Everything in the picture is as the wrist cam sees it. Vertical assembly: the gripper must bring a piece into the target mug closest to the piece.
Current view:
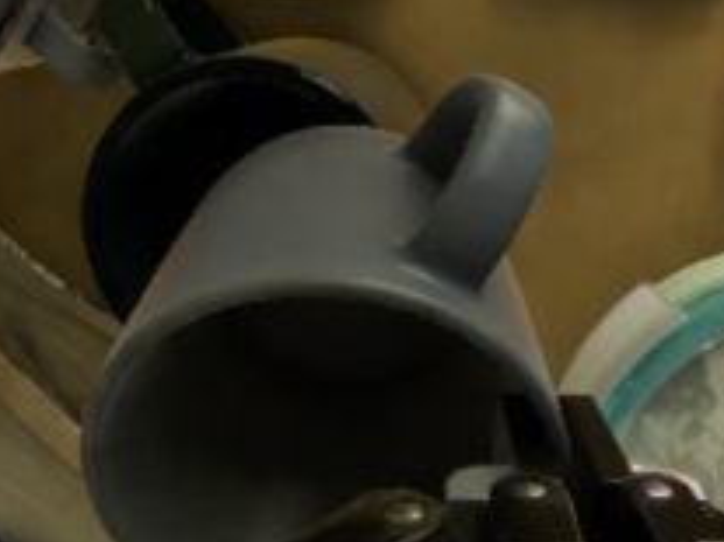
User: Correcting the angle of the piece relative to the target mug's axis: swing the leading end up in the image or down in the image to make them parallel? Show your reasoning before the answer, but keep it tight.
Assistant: Leading end at (345, 262)
50 mm back along its center line: (333, 381)
If it were straight, that would be at (305, 334)
The difference has a component of 49.4 px down in the image
At about 4.52 px/mm, that's 49.4 / 4.52 = 10.9 mm
Its back end leans asin(10.9 / 50) = 13° that way, so its leading end points up in the image
Final answer: down
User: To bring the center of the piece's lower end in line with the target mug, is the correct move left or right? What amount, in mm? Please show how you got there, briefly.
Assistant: Leading end at (345, 262), target mug at (235, 230)
Gap along the axis ≈ 13.6 mm
Pushed straight in, it lands at (353, 247)
Its miss has a component of 117.0 px right
Scale that way ≈ 3.63 px/mm
Offset = 117.0 / 3.63 = 32.2 mm
Final answer: 32.2 mm left
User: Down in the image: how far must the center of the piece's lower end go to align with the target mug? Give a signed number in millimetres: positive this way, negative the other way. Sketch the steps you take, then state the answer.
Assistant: Leading end at (345, 262), target mug at (235, 230)
Gap along the axis ≈ 13.6 mm
Pushed straight in, it lands at (353, 247)
Its miss has a component of 16.6 px down in the image
Scale that way ≈ 3.57 px/mm
Offset = 16.6 / 3.57 = 4.6 mm
Final answer: -4.6
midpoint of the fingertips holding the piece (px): (539, 440)
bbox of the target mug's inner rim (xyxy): [95, 77, 390, 373]
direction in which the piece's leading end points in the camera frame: [-0.01, -0.65, 0.76]
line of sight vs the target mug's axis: 22 degrees
